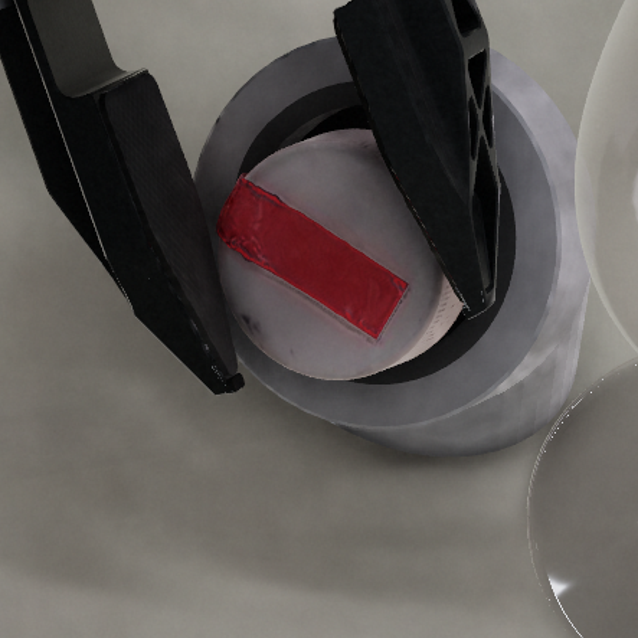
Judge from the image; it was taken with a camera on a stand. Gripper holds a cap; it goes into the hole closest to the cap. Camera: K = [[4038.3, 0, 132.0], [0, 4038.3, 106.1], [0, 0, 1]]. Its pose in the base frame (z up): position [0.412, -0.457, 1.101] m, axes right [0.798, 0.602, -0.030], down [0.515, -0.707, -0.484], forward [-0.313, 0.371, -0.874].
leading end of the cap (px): (359, 249)
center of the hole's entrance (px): (370, 232)
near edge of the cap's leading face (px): (467, 213)
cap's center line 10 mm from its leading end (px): (337, 257)
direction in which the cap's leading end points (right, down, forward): [0.41, -0.10, 0.91]
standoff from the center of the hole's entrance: 7.7 mm
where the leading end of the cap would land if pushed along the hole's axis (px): (376, 243)
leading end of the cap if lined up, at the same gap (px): (353, 238)
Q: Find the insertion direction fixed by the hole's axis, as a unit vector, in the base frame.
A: [0.00, 0.65, -0.76]
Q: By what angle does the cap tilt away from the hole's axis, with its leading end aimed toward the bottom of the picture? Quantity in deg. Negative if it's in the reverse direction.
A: -1
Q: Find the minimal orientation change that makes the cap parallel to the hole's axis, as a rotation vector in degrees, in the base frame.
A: [-1, -1, -1]
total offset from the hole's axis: 2.0 mm
